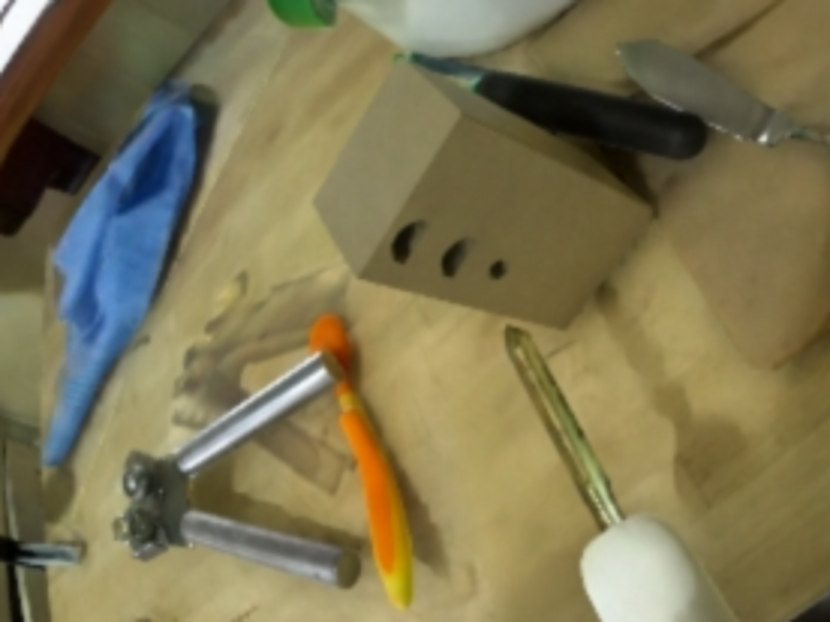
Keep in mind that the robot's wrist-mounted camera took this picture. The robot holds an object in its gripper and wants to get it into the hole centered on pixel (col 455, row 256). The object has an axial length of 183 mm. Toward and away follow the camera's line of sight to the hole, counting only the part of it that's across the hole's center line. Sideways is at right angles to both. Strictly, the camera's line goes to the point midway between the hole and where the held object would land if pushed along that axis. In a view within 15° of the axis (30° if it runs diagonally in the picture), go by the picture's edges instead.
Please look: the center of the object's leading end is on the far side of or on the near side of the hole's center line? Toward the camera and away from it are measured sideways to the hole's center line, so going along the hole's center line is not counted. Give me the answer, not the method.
far side
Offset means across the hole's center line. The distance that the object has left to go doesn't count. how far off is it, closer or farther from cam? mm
farther, 8.1 mm
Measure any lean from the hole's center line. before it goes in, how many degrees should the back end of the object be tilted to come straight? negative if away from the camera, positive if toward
+5°
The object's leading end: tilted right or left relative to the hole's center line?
right
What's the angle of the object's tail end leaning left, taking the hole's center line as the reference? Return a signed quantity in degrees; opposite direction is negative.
8
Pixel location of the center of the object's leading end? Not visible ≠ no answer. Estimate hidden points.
(505, 325)
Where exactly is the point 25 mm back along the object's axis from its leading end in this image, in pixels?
(542, 392)
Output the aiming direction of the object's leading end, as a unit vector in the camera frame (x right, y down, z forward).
[-0.38, -0.67, 0.63]
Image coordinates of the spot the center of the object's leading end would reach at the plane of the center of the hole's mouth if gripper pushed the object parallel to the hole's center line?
(463, 271)
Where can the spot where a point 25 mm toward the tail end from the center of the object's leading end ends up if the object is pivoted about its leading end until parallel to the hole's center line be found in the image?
(549, 382)
